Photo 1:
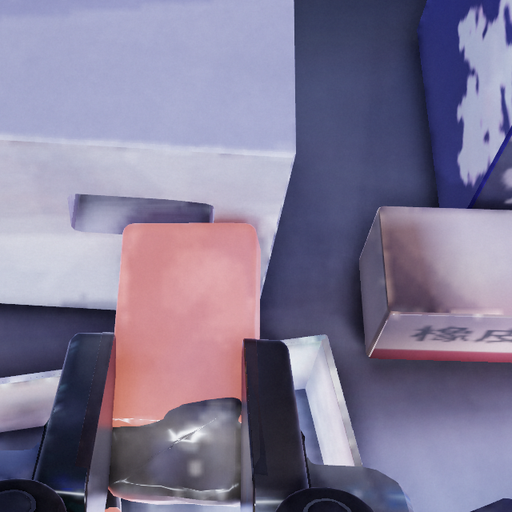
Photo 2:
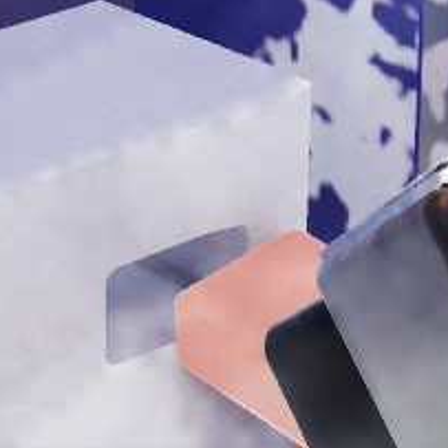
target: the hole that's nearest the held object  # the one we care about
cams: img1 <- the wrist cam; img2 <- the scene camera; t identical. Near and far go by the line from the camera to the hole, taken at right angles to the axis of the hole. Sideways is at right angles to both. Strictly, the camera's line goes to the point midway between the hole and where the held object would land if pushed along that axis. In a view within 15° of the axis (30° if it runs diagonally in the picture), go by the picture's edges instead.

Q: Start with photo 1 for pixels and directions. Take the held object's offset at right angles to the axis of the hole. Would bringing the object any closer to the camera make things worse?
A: No

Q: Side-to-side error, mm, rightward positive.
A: 8.8 mm

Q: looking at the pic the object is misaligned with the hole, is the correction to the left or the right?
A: to the left

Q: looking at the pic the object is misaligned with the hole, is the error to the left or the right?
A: to the right

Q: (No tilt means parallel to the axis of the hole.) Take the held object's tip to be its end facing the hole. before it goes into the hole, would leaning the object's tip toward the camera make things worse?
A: yes

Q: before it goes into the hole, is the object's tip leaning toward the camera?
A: yes

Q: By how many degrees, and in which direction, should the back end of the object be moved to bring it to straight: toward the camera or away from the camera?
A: 7°, toward the camera

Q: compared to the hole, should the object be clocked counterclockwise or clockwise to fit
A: clockwise

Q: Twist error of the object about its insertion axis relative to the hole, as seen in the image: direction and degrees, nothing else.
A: counterclockwise 10°

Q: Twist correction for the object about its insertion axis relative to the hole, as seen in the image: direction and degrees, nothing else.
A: clockwise 10°
